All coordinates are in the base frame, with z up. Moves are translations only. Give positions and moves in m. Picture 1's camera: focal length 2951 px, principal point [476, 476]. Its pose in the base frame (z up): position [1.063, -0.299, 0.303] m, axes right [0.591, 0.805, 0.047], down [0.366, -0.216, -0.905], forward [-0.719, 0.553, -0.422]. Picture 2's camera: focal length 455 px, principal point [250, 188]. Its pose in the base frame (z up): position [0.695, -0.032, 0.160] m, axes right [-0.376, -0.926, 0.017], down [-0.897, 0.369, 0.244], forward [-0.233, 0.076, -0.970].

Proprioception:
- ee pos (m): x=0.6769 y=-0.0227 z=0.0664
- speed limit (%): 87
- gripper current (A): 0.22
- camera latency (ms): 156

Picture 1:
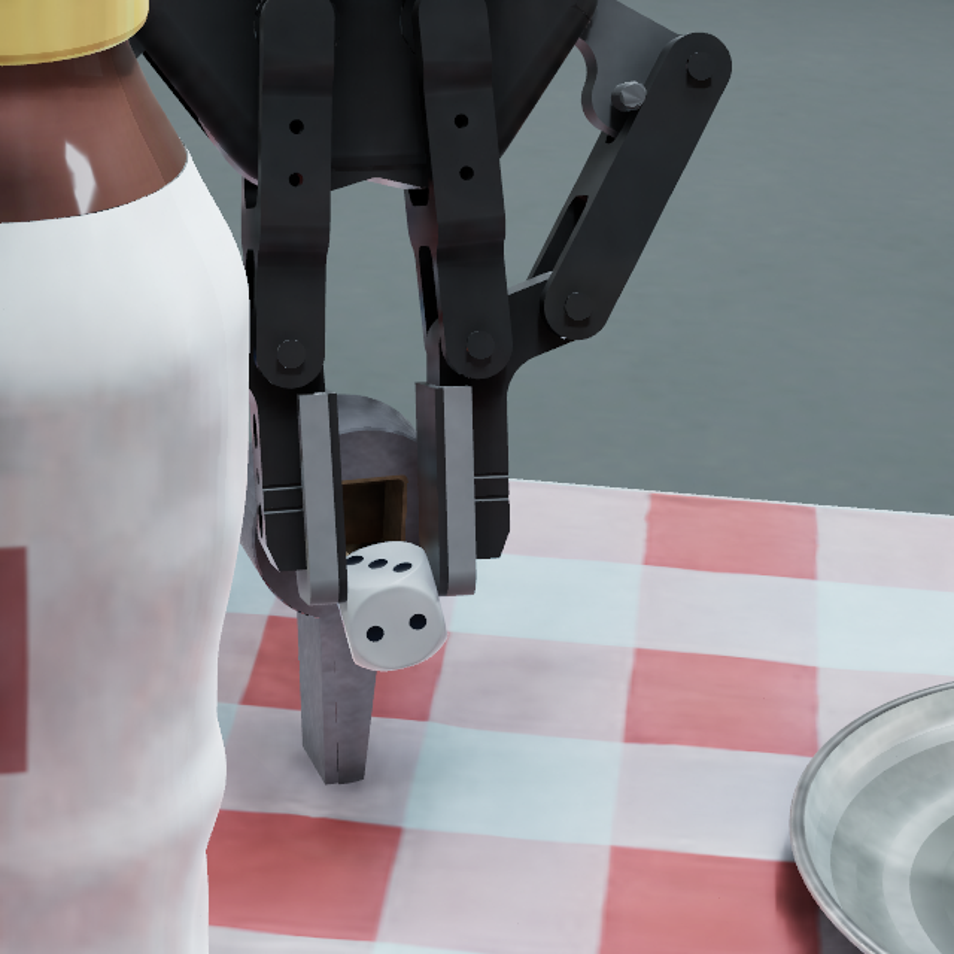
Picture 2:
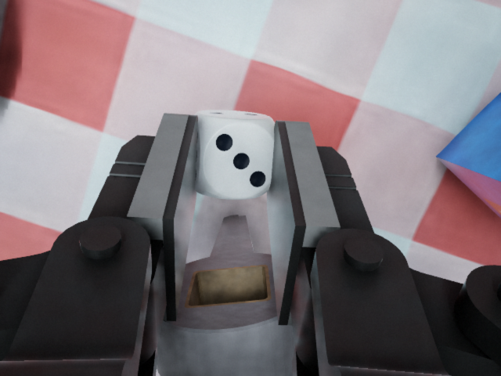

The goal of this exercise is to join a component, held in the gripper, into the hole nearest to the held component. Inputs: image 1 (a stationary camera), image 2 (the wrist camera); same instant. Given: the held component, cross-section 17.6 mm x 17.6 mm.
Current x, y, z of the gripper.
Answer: x=0.6769 y=-0.0227 z=0.0664

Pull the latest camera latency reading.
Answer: 156 ms
